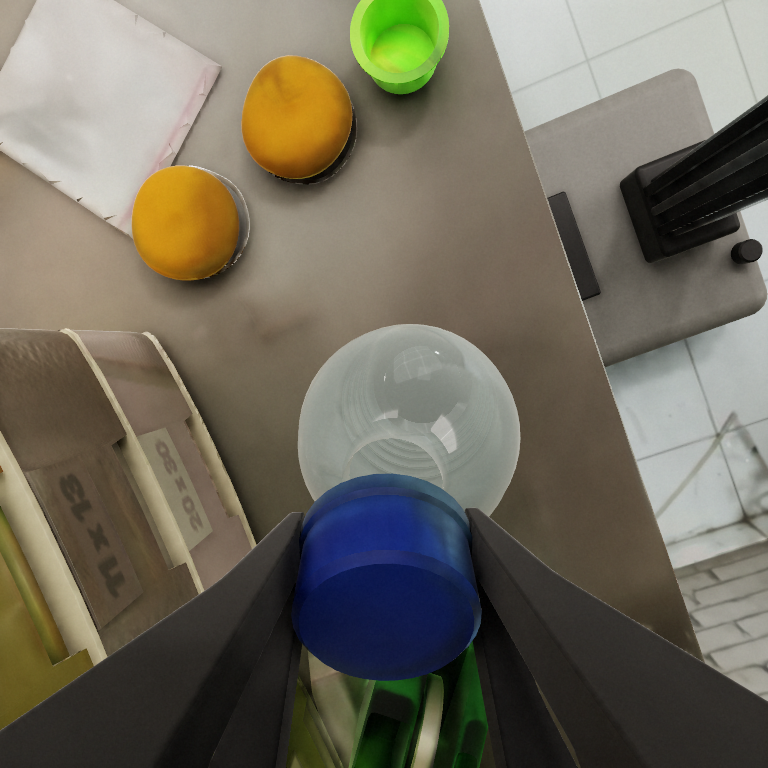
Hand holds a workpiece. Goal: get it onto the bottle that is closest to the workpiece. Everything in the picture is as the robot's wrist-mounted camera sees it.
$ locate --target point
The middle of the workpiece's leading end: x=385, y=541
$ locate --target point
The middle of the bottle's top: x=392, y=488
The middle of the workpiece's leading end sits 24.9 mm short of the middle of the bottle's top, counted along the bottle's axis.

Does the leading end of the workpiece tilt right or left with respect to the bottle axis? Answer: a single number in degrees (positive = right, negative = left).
-11

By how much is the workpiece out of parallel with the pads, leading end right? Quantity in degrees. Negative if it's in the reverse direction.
1

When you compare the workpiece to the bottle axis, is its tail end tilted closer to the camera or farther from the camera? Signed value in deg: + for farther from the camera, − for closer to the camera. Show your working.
Leading end at x=385, y=541
20 mm back along its center line: x=386, y=626
If it were straight, that would be at x=374, y=587
The difference has a component of 39.2 px farther from the camera
At about 5.53 px/mm, that's 39.2 / 5.53 = 7.1 mm
Its tail end leans asin(7.1 / 20) = 21° that way, so its leading end points closer to the camera
Answer: 21

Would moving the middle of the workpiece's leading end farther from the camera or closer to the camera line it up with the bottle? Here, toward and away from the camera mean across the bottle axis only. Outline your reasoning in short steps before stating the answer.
Leading end at x=385, y=541, bottle at x=392, y=488
Gap along the axis ≈ 24.9 mm
Pushed straight on, it lands at x=395, y=504
Its miss has a component of 13.9 px farther from the camera
Scale that way ≈ 3.82 px/mm
Offset = 13.9 / 3.82 = 3.6 mm
Answer: Closer
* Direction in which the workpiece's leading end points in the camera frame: [0.00, -0.47, 0.88]
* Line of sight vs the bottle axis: 17°
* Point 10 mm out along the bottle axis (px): x=388, y=501
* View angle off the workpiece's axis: 45°
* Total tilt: 24°
